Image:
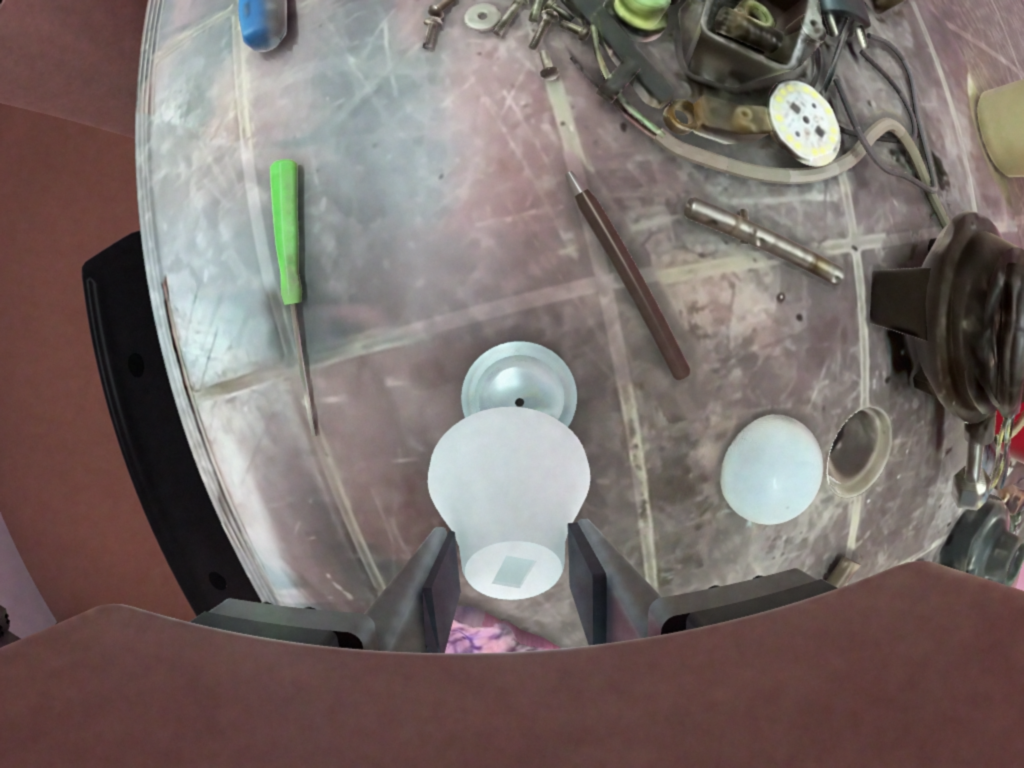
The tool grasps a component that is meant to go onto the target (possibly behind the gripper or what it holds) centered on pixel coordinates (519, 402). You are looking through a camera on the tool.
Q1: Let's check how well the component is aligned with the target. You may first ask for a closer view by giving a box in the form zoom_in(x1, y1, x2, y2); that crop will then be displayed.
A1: zoom_in(310, 280, 640, 610)
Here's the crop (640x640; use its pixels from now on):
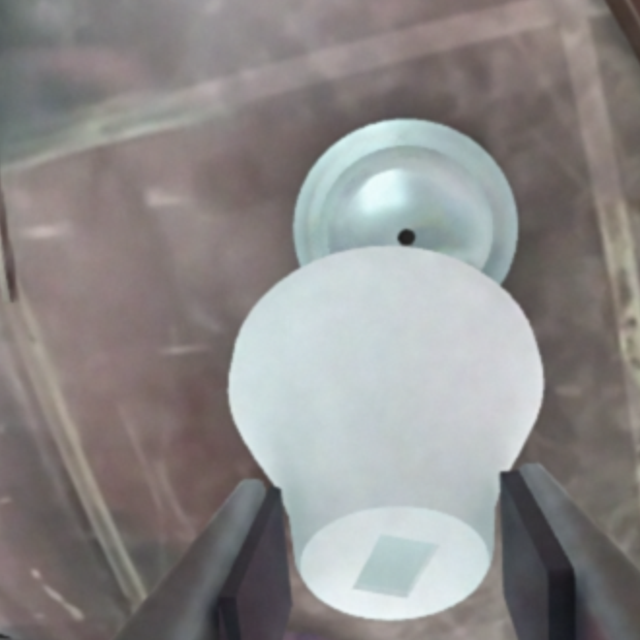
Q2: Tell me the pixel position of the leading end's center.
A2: [385, 372]
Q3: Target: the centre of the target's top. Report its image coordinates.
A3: [406, 237]
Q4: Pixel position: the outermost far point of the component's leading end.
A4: [389, 477]
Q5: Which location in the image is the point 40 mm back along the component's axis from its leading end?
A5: [393, 532]
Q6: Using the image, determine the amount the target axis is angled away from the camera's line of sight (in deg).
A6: 16°
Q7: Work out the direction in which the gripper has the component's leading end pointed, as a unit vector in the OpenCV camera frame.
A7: [-0.04, -0.46, 0.89]
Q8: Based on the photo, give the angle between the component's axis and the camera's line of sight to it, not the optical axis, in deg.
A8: 39°
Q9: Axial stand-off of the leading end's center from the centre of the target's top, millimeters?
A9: 30.9 mm
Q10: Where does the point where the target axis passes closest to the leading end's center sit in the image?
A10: [410, 282]
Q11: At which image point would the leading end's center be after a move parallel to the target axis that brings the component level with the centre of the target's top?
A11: [385, 316]
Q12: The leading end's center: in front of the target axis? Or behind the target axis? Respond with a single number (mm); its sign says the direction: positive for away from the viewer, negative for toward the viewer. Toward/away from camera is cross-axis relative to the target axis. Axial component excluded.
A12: 18.0
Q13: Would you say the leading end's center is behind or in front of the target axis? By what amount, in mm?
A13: behind, 18.0 mm
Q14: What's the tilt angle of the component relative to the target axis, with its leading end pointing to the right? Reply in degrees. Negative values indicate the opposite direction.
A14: -1
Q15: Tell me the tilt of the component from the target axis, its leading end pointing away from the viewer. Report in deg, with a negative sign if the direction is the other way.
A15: -15
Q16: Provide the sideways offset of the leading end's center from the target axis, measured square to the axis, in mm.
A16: 18.8 mm
